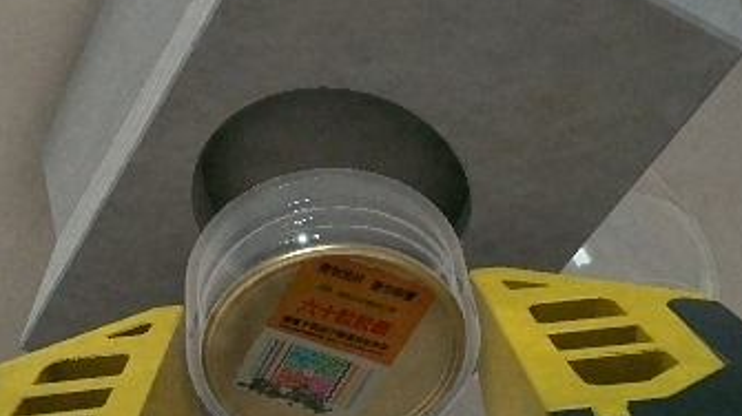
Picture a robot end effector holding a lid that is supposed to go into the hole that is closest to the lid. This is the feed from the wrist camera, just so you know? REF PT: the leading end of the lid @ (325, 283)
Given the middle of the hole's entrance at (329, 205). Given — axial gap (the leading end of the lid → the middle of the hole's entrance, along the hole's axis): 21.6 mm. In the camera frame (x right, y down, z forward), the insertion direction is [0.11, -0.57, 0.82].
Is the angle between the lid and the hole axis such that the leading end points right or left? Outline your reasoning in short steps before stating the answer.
Leading end at (325, 283)
10 mm back along its center line: (331, 329)
If it were straight, that would be at (318, 331)
The difference has a component of 12.3 px right
At about 7.5 px/mm, that's 12.3 / 7.5 = 1.6 mm
Its tail end leans asin(1.6 / 10) = 9° that way, so its leading end points left
Answer: left
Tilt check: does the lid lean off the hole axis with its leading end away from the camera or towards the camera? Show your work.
If it were straight, the lid would be seen about 40° from end-on
It's seen about 38° from end-on
Its tail end leans 40 - 38 = 2° towards the camera, so its leading end points away from the camera
Answer: away
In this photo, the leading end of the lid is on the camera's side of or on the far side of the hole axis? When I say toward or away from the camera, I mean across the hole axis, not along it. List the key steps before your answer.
Leading end at (325, 283), hole at (329, 205)
Gap along the axis ≈ 21.6 mm
Pushed straight in, it lands at (337, 191)
Its miss has a component of 15.2 px towards the camera
Scale that way ≈ 5.3 px/mm
Offset = 15.2 / 5.3 = 2.9 mm
Answer: camera's side
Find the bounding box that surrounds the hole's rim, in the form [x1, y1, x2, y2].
[192, 87, 471, 312]
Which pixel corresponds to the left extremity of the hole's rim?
(191, 186)
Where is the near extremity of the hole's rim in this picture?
(345, 88)
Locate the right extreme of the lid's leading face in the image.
(462, 288)
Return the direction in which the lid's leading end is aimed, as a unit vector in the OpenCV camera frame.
[-0.06, -0.54, 0.84]
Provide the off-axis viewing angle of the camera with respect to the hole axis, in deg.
37
